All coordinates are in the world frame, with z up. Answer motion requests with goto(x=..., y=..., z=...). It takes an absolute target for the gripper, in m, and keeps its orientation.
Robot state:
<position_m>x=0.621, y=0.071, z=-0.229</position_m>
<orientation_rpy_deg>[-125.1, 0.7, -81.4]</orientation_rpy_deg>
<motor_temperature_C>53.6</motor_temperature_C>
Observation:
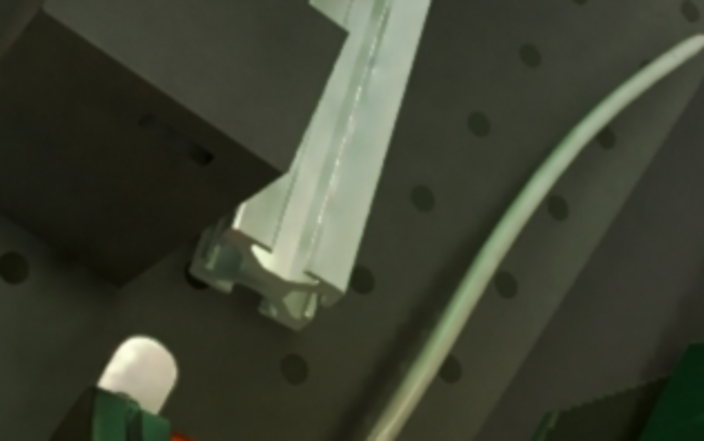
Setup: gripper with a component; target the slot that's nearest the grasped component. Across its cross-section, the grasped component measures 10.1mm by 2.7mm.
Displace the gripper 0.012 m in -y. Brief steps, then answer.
Now at x=0.621, y=0.071, z=-0.229
Move by x=0.000, y=-0.012, z=0.000
x: 0.621 + 0.000 = 0.621
y: 0.071 - 0.012 = 0.059
z: -0.229 + 0.000 = -0.229
Final answer: goto(x=0.621, y=0.059, z=-0.229)
